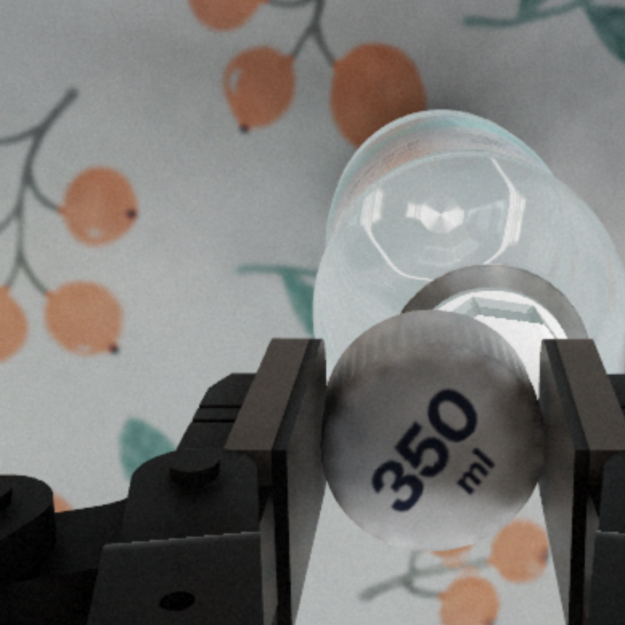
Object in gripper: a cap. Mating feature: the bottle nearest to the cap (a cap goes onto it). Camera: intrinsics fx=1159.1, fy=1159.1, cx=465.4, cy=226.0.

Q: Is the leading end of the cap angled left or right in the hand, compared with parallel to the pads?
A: Left

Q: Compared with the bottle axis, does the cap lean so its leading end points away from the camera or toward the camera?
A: Toward

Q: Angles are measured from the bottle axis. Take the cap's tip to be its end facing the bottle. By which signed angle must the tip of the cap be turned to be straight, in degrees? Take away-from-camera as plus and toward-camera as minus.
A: +4°

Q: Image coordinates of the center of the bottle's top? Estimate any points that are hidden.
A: [497, 396]

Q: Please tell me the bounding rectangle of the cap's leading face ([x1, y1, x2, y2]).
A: [323, 309, 532, 503]

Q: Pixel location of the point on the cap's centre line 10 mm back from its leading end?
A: [433, 438]

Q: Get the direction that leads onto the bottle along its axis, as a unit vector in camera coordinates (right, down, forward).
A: [-0.07, -0.18, 0.98]

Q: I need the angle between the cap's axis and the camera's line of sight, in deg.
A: 24

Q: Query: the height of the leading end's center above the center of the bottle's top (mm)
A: 2

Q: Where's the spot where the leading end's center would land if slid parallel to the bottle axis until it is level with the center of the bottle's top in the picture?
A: [428, 404]

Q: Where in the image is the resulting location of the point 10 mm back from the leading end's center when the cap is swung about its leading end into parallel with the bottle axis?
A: [431, 433]
